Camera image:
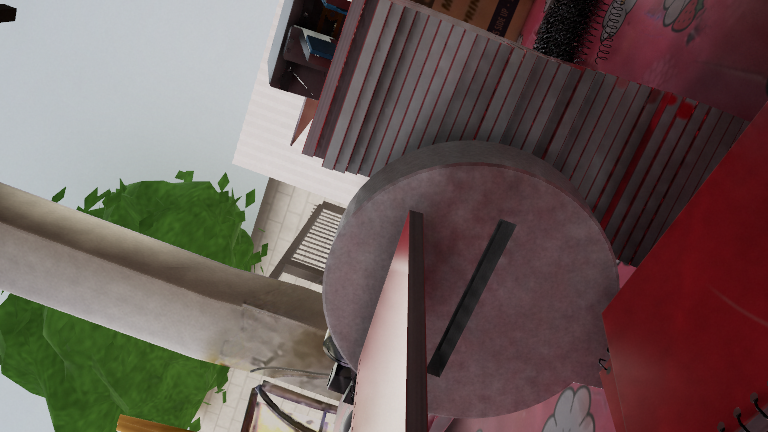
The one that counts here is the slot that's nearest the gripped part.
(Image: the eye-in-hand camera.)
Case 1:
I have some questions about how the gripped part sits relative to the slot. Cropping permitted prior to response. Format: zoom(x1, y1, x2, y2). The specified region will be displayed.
zoom(150, 52, 530, 432)
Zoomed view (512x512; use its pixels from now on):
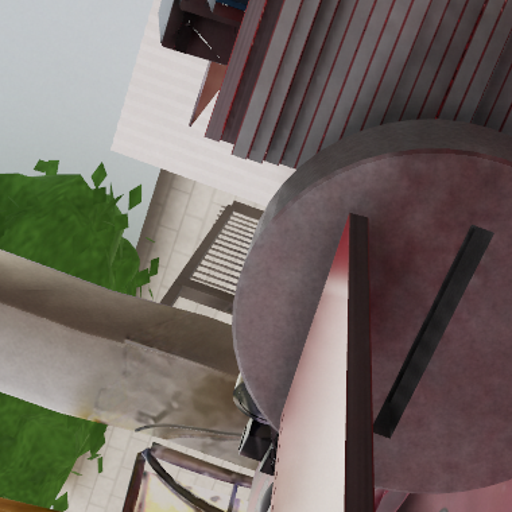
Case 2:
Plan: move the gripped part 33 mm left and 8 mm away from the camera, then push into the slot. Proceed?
Not yet. That move goes the wrong way. Tilt the gripped part's tail end 6° toward the camera, pivoting on its leading end. Twist it 5° clockwise, as seen from its tail end. Shift the gripped part 33 mm right and 8 mm away from the camera. Then guide it straight in.
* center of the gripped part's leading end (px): (321, 323)
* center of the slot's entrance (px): (428, 338)
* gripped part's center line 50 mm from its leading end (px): (314, 439)
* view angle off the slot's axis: 31°
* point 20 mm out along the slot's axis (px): (432, 373)
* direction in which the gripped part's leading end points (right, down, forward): [0.04, -0.49, 0.87]
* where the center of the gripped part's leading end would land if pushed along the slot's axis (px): (322, 313)
